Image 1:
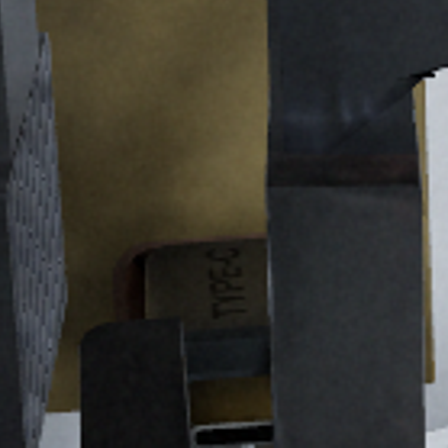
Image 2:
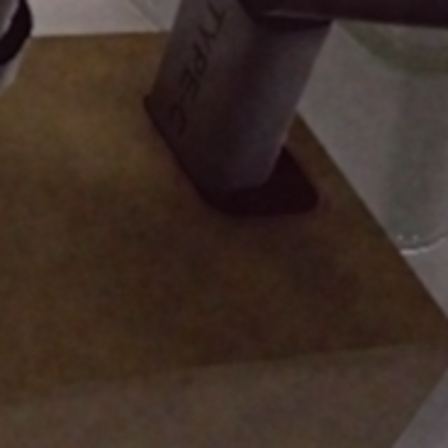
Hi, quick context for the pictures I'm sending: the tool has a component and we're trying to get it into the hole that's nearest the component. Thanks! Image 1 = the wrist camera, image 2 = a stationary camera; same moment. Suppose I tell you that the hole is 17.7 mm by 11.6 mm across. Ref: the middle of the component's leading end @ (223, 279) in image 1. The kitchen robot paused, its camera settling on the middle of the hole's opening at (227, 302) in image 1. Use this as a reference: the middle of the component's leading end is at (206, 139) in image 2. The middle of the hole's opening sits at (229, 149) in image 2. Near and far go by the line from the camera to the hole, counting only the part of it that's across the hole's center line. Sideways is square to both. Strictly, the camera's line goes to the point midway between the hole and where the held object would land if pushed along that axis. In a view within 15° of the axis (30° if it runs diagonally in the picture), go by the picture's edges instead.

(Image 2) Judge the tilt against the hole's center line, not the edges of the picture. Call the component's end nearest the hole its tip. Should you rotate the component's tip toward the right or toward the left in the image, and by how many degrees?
Toward the left, 4°
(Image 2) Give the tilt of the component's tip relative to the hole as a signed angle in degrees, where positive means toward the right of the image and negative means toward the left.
+4°
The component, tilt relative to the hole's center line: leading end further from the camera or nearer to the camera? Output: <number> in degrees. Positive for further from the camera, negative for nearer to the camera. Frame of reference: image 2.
3
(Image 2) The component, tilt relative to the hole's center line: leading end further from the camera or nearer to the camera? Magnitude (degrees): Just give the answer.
further, 3°
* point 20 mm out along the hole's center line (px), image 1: (243, 439)
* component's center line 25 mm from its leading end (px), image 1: (240, 429)
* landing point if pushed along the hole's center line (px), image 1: (222, 269)
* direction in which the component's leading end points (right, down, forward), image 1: [-0.03, -0.21, 0.98]
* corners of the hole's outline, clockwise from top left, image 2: (132, 90), (241, 84), (331, 211), (215, 220)
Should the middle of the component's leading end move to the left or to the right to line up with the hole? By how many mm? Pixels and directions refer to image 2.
right, 2.2 mm
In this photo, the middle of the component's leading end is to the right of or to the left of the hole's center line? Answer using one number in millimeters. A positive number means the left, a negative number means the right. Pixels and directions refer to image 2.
2.2
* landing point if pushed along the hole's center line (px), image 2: (199, 153)
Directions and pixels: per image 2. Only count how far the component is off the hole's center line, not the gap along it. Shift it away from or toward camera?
Away
